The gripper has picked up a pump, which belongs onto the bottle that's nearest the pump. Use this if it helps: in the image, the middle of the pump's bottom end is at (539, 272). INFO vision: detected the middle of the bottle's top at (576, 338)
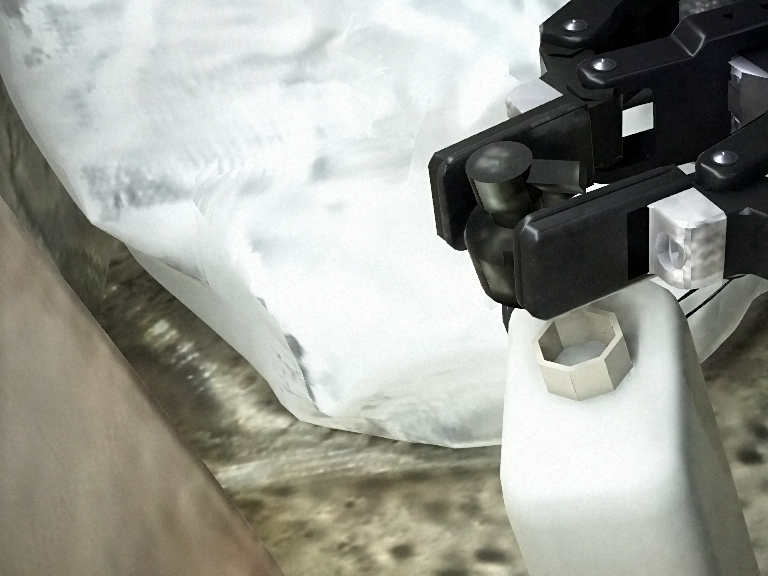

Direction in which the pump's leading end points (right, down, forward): [0.31, 0.73, 0.61]
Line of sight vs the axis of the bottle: 50 degrees
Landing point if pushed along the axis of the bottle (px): (554, 318)
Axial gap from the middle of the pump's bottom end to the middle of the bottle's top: 13 mm
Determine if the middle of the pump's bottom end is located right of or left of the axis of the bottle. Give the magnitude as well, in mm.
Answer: Left, 3 mm
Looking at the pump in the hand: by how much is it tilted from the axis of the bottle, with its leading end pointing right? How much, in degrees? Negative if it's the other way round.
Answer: 1
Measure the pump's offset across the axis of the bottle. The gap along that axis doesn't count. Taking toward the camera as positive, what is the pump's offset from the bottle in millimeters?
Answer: -8 mm
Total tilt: 1 degree
